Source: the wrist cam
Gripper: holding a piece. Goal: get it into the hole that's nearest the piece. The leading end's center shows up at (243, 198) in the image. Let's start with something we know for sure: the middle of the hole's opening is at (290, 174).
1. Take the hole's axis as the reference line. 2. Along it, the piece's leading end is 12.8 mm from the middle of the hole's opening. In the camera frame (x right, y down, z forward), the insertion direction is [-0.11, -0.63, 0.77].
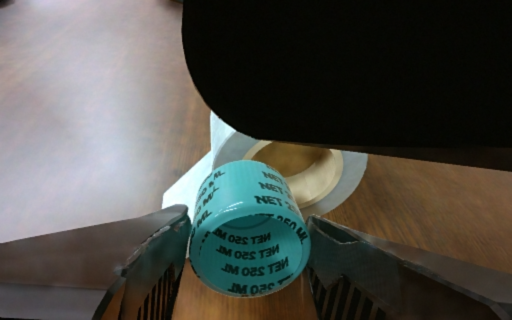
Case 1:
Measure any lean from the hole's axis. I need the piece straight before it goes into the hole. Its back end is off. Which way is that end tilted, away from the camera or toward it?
Toward the camera.
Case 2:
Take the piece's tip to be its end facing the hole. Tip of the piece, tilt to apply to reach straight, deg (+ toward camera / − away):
12°
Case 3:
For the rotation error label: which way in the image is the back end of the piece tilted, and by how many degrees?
Right, 2°
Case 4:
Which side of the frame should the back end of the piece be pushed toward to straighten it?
Left
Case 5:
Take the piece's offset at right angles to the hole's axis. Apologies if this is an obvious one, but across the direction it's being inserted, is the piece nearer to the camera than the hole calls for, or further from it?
nearer
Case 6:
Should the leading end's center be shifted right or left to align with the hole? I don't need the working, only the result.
Right
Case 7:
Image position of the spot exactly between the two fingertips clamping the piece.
(246, 229)
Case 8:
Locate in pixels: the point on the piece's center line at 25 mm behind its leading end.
(250, 248)
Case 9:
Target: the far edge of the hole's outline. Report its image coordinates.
(295, 205)
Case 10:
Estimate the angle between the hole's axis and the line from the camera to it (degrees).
43°
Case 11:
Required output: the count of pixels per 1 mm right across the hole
2.7
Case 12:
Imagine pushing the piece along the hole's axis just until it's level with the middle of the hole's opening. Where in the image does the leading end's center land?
(240, 173)
